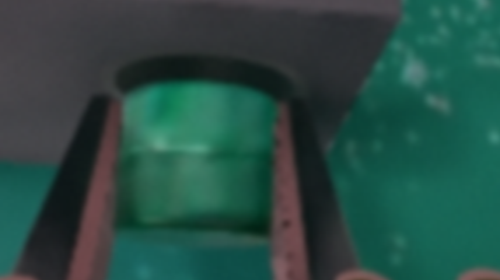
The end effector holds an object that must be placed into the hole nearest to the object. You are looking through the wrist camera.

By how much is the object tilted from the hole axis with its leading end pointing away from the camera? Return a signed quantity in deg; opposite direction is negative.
-4
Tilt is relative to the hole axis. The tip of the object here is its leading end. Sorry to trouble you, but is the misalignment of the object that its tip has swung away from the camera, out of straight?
No
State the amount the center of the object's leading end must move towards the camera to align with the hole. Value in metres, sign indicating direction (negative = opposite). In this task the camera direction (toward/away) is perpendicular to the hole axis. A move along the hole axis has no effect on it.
0.000
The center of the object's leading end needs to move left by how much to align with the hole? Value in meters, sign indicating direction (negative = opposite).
0.000
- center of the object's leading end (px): [202, 100]
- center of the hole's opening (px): [206, 87]
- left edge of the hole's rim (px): [114, 81]
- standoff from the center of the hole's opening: 0.003 m
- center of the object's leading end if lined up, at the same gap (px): [204, 100]
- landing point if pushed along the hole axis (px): [204, 87]
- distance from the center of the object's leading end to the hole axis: 0.000 m
